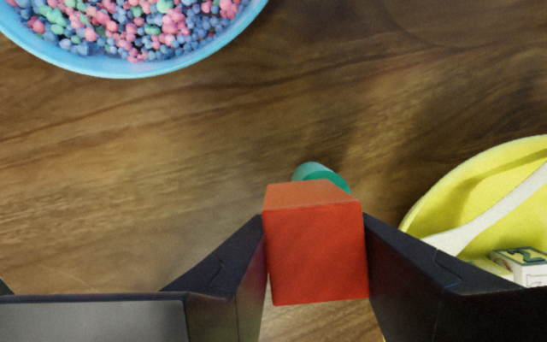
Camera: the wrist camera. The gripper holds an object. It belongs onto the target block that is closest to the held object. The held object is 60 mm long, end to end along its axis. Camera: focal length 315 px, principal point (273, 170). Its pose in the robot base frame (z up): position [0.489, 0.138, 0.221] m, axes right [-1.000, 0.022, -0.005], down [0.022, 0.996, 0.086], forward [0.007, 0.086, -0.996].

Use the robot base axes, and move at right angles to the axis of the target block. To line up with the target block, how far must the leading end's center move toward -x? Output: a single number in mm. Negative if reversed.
+12.6

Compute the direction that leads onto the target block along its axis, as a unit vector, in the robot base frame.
[0.00, 0.00, -1.00]

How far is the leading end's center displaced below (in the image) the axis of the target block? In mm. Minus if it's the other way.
+4.5

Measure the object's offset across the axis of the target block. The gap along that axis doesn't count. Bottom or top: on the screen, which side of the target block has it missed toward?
bottom

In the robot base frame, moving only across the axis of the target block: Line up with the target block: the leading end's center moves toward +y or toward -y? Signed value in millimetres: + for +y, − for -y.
-4.3

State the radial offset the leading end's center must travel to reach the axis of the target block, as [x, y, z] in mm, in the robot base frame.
[-12.6, -4.3, 0.0]

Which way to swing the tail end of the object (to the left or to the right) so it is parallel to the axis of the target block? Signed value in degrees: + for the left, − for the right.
0

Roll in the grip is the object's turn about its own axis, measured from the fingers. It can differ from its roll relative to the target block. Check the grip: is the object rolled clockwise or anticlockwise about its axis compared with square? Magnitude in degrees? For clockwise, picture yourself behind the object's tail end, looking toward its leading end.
6 degrees anticlockwise

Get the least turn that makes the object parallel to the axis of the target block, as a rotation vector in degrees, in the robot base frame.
[0, 0, 0]

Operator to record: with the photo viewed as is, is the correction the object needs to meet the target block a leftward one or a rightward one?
Rightward

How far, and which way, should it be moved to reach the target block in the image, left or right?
12.5 mm right

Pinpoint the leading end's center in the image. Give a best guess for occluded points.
(300, 211)

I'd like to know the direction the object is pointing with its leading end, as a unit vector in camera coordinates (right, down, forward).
[0.01, -0.08, 1.00]

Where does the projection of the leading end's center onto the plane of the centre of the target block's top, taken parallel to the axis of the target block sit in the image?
(298, 205)
